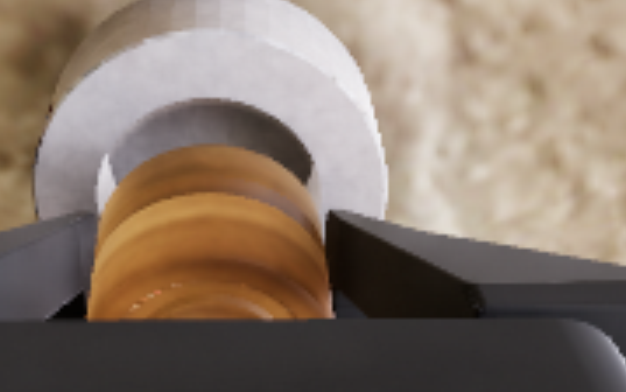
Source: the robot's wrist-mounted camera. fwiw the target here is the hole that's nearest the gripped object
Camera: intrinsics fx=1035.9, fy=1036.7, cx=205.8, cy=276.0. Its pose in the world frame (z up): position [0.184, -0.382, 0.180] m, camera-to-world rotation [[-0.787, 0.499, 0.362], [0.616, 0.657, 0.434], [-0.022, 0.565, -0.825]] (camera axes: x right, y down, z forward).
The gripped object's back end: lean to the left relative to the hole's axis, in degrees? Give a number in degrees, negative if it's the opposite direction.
-1
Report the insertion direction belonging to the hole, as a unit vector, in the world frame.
[0.00, 0.00, -1.00]
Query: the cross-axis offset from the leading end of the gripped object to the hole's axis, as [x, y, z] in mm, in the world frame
[-1.0, -1.7, 0.0]
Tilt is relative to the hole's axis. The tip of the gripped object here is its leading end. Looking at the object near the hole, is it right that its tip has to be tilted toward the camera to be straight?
No
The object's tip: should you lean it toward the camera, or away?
away
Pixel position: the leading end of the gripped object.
(210, 232)
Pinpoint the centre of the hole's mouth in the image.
(209, 201)
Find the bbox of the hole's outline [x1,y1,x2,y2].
[97, 98, 320, 292]
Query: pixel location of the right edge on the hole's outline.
(320, 205)
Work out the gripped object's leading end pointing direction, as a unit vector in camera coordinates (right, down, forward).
[0.00, -0.66, 0.76]
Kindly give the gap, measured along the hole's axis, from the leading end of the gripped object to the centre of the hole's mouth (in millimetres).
5.9
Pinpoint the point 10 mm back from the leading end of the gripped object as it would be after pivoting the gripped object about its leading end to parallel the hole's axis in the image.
(208, 268)
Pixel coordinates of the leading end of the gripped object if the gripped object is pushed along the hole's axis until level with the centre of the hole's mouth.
(210, 211)
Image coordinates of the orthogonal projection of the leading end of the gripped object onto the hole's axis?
(208, 220)
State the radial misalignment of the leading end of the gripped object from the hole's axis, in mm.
2.0
